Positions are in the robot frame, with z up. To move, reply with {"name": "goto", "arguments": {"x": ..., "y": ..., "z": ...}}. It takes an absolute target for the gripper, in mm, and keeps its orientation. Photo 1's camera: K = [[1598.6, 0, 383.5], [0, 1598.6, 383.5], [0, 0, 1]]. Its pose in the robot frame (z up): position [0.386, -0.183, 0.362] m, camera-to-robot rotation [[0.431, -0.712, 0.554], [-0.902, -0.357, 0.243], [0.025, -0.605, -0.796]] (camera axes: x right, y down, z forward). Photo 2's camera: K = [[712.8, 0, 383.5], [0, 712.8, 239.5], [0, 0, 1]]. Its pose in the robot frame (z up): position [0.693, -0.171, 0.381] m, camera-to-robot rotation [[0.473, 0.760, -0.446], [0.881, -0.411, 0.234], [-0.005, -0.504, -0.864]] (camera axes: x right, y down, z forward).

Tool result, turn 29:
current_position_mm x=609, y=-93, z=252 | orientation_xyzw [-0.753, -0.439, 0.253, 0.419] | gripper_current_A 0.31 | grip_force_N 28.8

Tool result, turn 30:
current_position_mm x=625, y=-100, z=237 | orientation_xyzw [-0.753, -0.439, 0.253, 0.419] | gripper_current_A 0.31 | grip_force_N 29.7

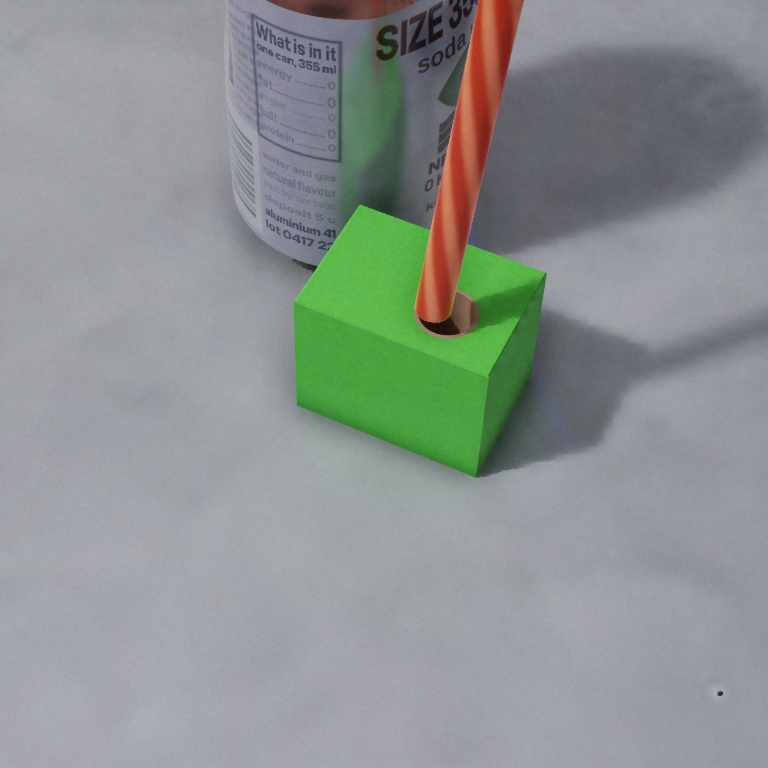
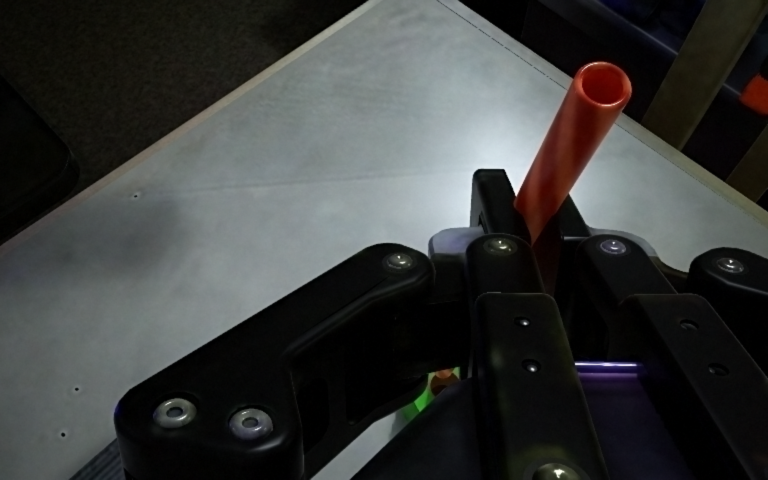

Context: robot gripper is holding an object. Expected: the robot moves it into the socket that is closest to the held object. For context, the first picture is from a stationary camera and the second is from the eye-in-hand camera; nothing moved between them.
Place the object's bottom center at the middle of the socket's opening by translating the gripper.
{"name": "goto", "arguments": {"x": 631, "y": -101, "z": 231}}
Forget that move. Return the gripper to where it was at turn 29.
{"name": "goto", "arguments": {"x": 609, "y": -93, "z": 252}}
